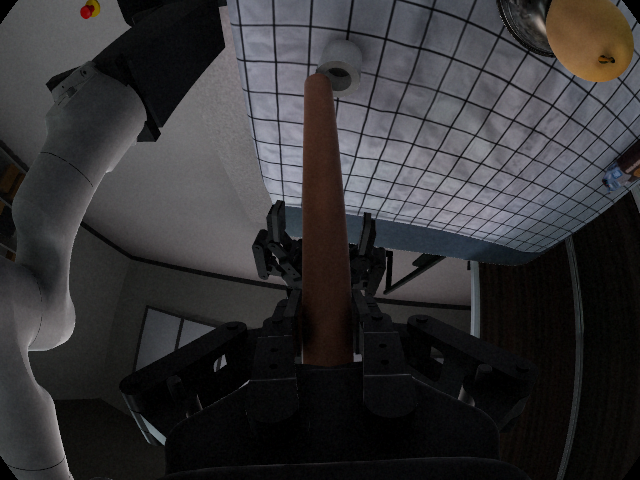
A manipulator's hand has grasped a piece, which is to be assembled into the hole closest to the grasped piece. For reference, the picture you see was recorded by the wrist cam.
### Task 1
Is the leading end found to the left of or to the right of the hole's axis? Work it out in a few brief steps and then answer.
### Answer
Leading end at [317, 83], hole at [337, 79]
Gap along the axis ≈ 2.7 mm
Pushed straight in, it lands at [318, 82]
Its miss has a component of 17.5 px to the left
Scale that way ≈ 1.06 px/mm
Offset = 17.5 / 1.06 = 16.5 mm
Final answer: Left
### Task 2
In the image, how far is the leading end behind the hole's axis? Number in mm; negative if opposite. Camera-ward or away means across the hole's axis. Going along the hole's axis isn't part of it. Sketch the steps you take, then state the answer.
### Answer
Leading end at [317, 83], hole at [337, 79]
Gap along the axis ≈ 2.7 mm
Pushed straight in, it lands at [318, 82]
Its miss has a component of 6.9 px away from the viewer
Scale that way ≈ 0.84 px/mm
Offset = 6.9 / 0.84 = 8.2 mm
Final answer: 8.2
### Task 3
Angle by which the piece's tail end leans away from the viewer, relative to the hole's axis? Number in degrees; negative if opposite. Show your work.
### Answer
If it were straight, the piece would be seen about 33° from end-on
It's seen about 31° from end-on
Its tail end leans 33 - 31 = 2° toward the viewer, so its leading end points away from the viewer
Final answer: -2
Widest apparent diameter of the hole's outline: 29 px
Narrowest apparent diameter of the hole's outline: 23 px
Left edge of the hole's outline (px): [322, 76]
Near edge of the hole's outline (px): [340, 68]
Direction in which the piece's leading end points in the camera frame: [-0.02, -0.90, 0.43]
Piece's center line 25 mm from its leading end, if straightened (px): [313, 98]
